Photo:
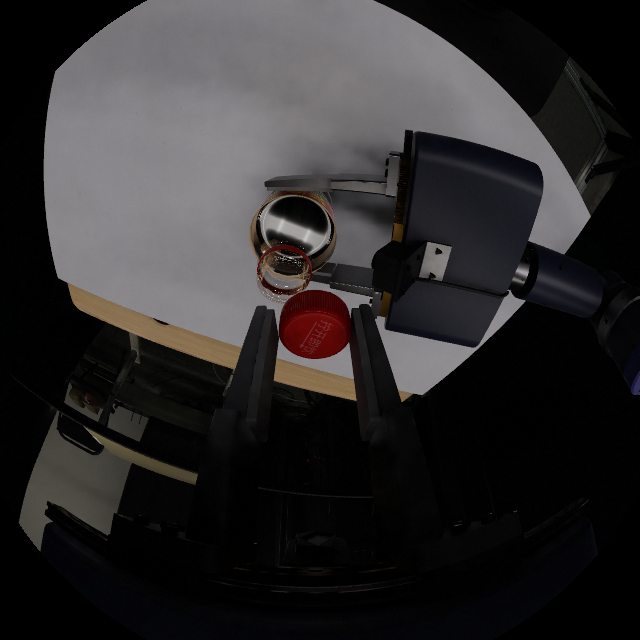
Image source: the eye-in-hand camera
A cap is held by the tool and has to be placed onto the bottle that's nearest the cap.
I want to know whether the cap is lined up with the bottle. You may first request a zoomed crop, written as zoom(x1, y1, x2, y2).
zoom(240, 190, 420, 370)
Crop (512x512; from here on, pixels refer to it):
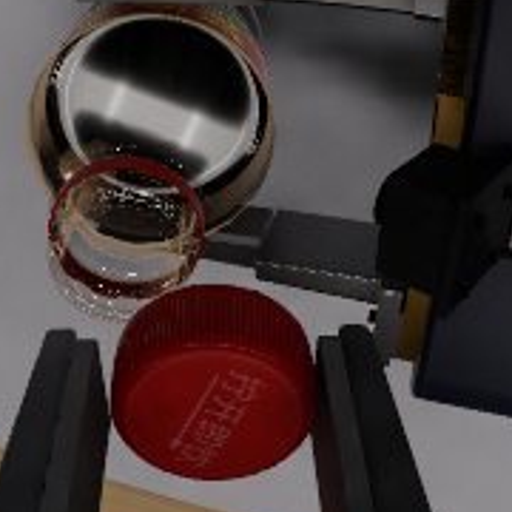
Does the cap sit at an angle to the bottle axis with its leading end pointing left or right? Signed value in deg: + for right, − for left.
-1
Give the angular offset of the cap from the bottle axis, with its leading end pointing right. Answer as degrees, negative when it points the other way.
-1
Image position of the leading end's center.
(213, 361)
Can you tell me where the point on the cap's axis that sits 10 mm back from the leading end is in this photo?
(213, 408)
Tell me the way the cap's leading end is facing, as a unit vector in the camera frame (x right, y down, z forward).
[-0.01, -0.67, 0.75]
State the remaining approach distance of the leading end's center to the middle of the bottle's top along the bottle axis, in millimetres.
23.2 mm
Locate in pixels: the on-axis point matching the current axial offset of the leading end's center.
(99, 355)
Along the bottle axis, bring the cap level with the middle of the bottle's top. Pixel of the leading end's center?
(215, 274)
